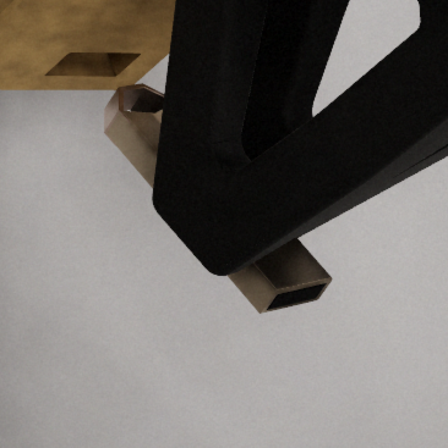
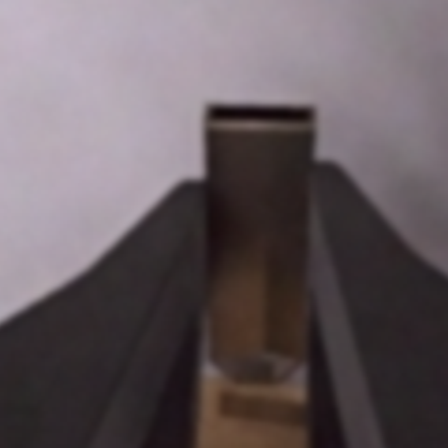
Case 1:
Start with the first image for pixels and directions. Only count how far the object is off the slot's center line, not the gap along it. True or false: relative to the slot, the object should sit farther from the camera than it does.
False
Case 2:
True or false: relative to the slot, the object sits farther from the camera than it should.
True
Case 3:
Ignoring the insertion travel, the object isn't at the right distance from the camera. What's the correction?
Bring it closer to the camera.
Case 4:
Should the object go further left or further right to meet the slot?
left
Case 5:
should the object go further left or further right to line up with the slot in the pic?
further left
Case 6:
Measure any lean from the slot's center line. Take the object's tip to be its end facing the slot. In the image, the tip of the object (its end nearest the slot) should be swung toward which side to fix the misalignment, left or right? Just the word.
right
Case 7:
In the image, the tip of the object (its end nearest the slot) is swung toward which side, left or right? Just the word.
left
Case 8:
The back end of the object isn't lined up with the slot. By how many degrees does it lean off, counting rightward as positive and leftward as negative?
+16.1°
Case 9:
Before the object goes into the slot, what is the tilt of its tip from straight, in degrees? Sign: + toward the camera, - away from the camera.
-3.9°
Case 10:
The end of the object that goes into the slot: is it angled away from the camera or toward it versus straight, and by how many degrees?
Away from the camera, 3.9°
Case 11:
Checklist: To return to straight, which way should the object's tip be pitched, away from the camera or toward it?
The tip should be pitched 3.9° toward the camera.
